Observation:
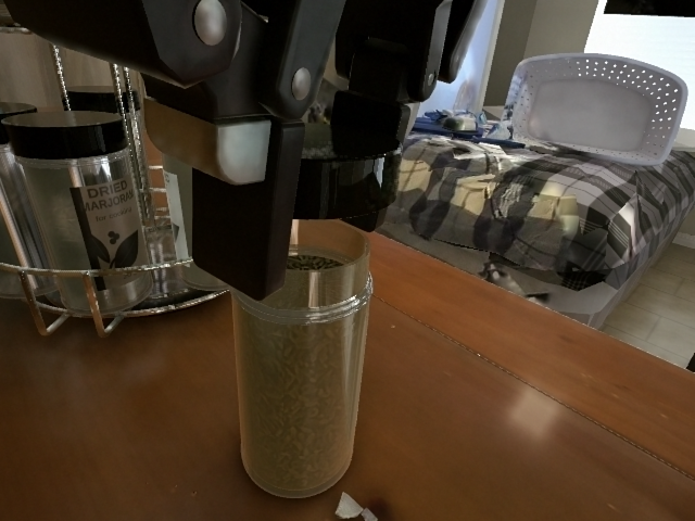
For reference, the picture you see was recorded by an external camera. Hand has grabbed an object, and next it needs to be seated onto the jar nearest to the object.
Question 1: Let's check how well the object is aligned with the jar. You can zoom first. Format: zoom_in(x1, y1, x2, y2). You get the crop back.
zoom_in(130, 130, 400, 400)
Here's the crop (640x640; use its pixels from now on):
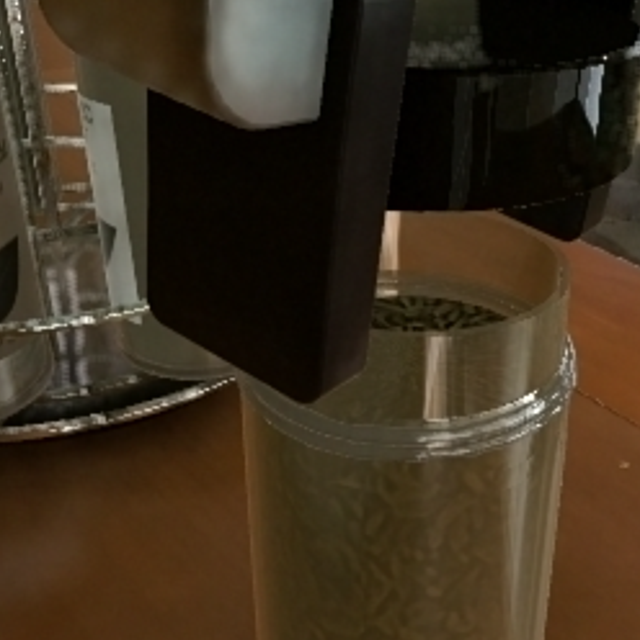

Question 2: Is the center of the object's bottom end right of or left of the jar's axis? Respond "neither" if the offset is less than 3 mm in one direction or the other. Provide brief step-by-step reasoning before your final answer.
Leading end at [426, 136], jar at [411, 260]
Gap along the axis ≈ 18.2 mm
Pushed straight on, it lands at [421, 288]
Its miss has a component of 10.6 px right
Scale that way ≈ 8.43 px/mm
Offset = 10.6 / 8.43 = 1.3 mm
=> neither

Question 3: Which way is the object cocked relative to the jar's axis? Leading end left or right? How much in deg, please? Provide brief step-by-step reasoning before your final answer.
Leading end at [426, 136]
10 mm back along its center line: [427, 42]
If it were straight, that would be at [429, 42]
The difference has a component of 2.2 px left
At about 9.8 px/mm, that's 2.2 / 9.8 = 0.2 mm
Its tail end leans asin(0.2 / 10) = 1° that way, so its leading end points right
=> right, 1°

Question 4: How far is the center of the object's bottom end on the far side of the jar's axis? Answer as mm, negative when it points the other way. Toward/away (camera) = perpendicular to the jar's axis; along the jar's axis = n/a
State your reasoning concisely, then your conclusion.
Leading end at [426, 136], jar at [411, 260]
Gap along the axis ≈ 18.2 mm
Pushed straight on, it lands at [421, 288]
Its miss has a component of 28.0 px closer to the camera
Scale that way ≈ 3.52 px/mm
Offset = 28.0 / 3.52 = 8.0 mm
=> -8.0
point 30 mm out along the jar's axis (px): [418, 10]
